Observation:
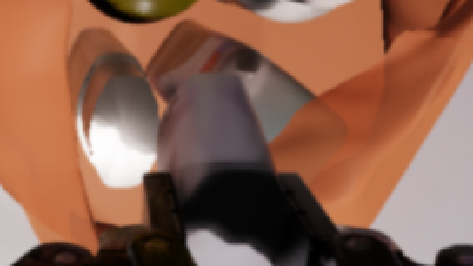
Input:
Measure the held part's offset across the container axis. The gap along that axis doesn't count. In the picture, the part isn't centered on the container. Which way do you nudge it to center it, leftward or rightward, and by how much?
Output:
Leftward, 19.6 mm
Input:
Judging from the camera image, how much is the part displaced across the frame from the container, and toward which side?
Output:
19.6 mm toward the right
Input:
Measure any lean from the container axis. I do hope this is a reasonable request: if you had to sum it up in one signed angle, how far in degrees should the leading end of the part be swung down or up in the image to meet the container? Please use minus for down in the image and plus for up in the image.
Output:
-17°
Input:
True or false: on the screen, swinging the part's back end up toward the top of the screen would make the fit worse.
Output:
False
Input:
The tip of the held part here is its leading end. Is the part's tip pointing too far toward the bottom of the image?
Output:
No
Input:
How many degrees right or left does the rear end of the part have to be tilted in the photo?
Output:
6° right.
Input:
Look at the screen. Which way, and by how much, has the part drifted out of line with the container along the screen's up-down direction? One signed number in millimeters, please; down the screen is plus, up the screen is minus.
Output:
-6.7 mm
